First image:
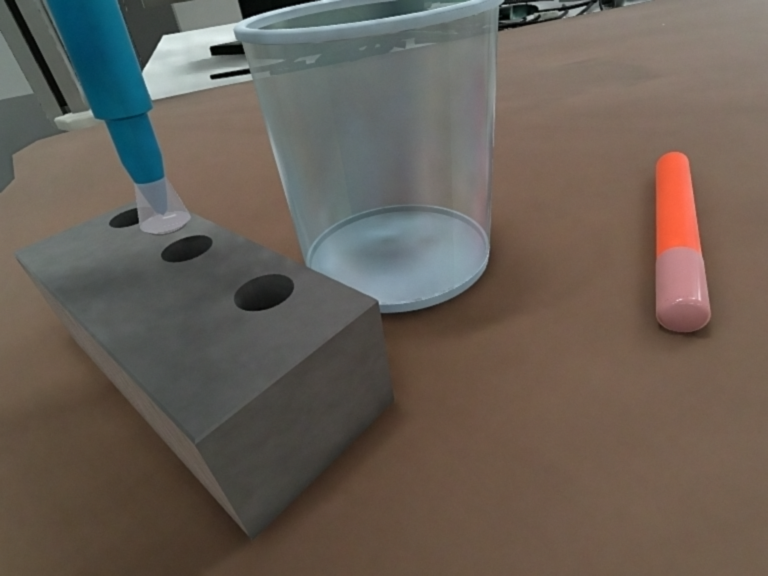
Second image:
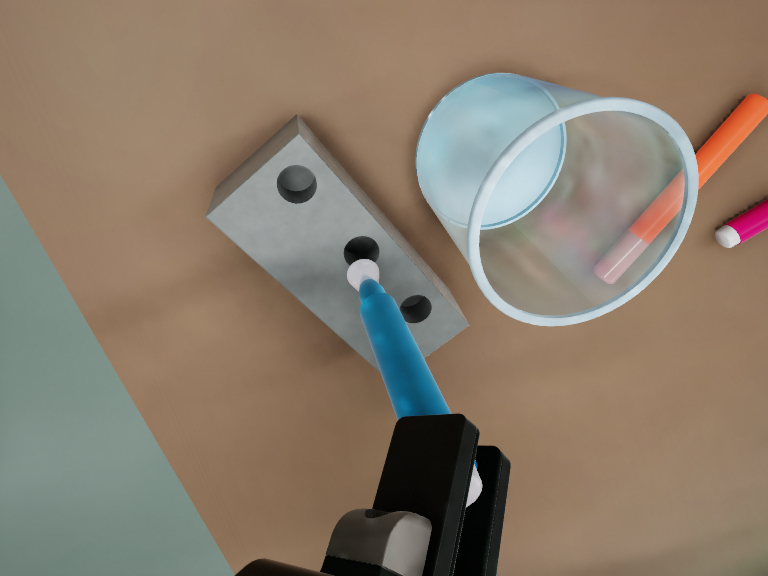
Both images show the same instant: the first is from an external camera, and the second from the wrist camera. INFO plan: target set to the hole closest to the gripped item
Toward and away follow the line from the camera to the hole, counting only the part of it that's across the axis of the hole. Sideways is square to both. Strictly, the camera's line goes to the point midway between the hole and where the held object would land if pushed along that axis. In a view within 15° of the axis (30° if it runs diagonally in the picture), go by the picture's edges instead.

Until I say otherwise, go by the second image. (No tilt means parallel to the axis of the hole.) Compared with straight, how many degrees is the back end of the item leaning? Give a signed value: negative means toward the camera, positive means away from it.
-2°
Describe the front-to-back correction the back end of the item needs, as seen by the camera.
Leaning away from the camera
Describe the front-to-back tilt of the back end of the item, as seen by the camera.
Leaning toward the camera
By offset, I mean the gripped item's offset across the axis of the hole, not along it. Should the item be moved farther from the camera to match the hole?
No
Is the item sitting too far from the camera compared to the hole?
Yes
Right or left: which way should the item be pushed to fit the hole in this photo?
It should be pushed to the right.
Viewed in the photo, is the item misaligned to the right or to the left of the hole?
Left
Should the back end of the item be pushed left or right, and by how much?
Left, 3°
